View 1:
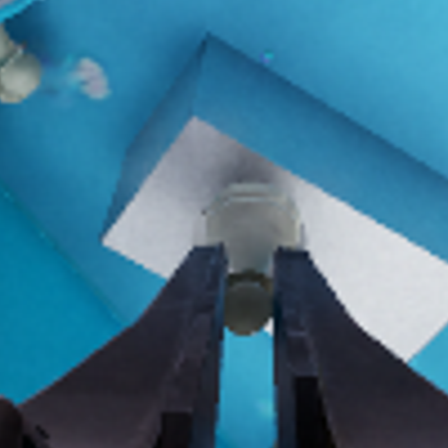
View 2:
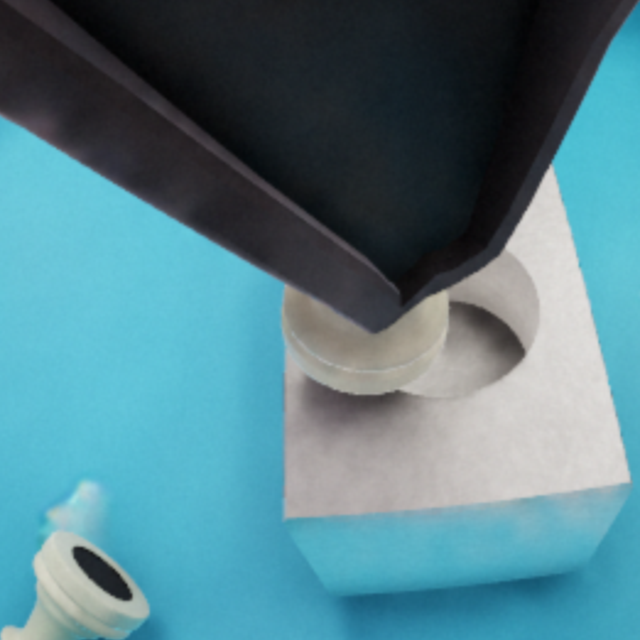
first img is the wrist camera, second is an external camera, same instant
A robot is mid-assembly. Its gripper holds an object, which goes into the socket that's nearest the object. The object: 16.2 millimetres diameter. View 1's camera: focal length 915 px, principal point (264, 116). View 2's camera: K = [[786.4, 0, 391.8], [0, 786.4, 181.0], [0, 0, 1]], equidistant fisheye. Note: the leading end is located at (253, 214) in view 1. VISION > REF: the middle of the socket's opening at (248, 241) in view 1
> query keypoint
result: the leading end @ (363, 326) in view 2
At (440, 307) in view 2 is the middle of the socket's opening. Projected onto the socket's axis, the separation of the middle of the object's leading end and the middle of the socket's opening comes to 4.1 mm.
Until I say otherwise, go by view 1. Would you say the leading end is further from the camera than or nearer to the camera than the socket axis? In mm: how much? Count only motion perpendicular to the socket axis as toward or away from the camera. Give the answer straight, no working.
nearer, 9.0 mm
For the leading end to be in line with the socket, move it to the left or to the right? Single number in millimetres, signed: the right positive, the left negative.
-0.5
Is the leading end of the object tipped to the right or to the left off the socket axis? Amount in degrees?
0 deg
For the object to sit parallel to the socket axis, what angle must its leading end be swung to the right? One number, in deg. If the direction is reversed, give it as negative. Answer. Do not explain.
0
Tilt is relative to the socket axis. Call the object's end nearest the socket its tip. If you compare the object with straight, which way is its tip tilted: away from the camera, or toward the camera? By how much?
Toward the camera, 11 degrees
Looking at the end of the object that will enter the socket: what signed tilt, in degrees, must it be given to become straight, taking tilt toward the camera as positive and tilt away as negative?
-11°
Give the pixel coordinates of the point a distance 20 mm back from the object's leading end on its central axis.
(245, 307)
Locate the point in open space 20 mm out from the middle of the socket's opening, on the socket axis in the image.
(243, 316)
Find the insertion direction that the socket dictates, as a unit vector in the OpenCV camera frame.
[0.03, -0.49, 0.87]
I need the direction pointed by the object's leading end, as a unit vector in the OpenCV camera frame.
[0.05, -0.64, 0.77]
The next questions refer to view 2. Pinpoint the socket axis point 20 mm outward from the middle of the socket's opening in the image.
(436, 182)
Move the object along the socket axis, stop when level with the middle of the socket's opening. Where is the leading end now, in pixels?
(367, 347)
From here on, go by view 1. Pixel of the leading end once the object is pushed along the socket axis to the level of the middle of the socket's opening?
(254, 201)
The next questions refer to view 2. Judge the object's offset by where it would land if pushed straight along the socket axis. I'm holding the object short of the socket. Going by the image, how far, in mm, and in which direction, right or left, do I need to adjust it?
8.1 mm, right
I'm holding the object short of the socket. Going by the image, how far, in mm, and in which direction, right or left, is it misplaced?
8.1 mm, left
